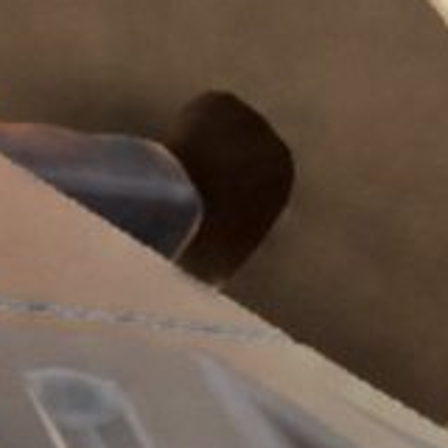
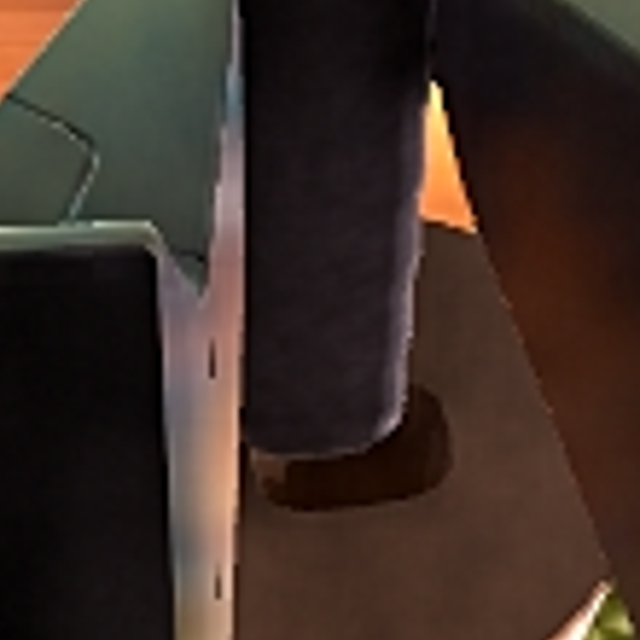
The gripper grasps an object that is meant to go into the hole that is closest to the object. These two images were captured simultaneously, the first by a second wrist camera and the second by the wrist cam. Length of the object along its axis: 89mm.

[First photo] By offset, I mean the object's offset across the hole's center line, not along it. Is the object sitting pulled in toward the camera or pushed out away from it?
Pushed out away from the camera, 2.7 mm.
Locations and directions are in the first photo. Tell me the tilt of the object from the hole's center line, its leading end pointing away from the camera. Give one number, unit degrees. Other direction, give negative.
-5
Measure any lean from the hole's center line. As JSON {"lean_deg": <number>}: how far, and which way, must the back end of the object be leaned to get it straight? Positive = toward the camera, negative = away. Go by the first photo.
{"lean_deg": 5}
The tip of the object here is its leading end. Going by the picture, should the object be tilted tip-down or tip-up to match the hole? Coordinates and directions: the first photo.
tip-up
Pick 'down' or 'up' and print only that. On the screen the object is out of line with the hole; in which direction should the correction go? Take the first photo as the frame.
up
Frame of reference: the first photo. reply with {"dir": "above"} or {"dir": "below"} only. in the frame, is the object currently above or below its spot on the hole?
{"dir": "below"}
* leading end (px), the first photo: (163, 232)
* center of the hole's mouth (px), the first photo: (202, 196)
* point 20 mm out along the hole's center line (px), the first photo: (53, 236)
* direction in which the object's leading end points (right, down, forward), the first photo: [0.68, 0.18, 0.71]
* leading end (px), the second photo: (313, 438)
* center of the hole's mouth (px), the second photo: (351, 445)
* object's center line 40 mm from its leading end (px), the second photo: (331, 66)
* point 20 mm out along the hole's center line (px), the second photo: (361, 333)
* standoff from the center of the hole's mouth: 2.5 mm
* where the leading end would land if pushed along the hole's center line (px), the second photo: (312, 450)
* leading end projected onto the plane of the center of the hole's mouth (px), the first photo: (179, 227)
